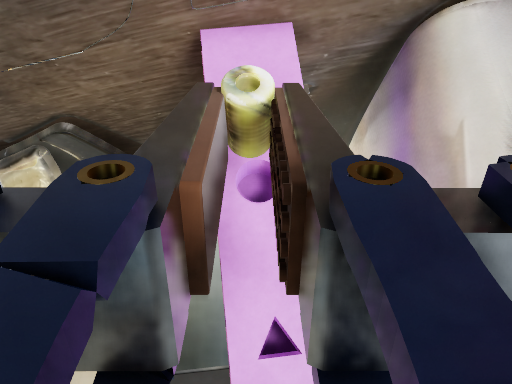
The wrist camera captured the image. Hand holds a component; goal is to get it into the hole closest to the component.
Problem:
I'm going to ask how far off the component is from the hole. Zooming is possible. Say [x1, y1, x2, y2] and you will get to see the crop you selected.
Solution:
[180, 40, 390, 250]
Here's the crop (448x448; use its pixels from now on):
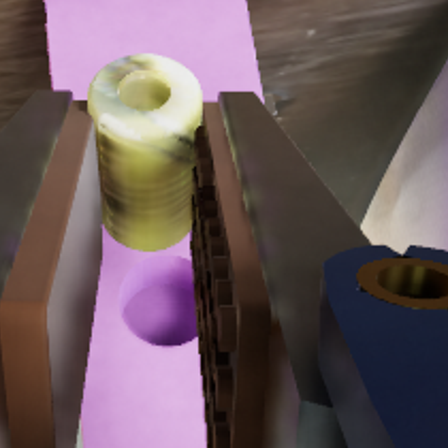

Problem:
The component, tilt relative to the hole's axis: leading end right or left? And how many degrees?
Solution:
1 deg right

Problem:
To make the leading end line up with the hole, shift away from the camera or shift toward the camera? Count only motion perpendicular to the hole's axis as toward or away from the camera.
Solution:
toward

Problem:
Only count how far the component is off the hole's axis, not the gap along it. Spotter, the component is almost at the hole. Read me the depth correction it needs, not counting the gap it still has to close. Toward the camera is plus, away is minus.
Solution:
+1.5 mm

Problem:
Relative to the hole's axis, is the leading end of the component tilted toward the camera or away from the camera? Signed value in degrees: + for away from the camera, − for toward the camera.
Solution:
-11

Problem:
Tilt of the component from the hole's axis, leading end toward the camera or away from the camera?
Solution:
toward
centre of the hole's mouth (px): [166, 299]
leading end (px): [148, 215]
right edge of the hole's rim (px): [215, 301]
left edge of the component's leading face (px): [100, 214]
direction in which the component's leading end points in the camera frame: [0.00, 0.49, 0.87]
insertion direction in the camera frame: [-0.02, 0.31, 0.95]
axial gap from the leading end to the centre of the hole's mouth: 28.9 mm
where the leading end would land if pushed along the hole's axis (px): [148, 290]
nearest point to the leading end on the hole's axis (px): [171, 226]
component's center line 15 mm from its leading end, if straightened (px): [148, 159]
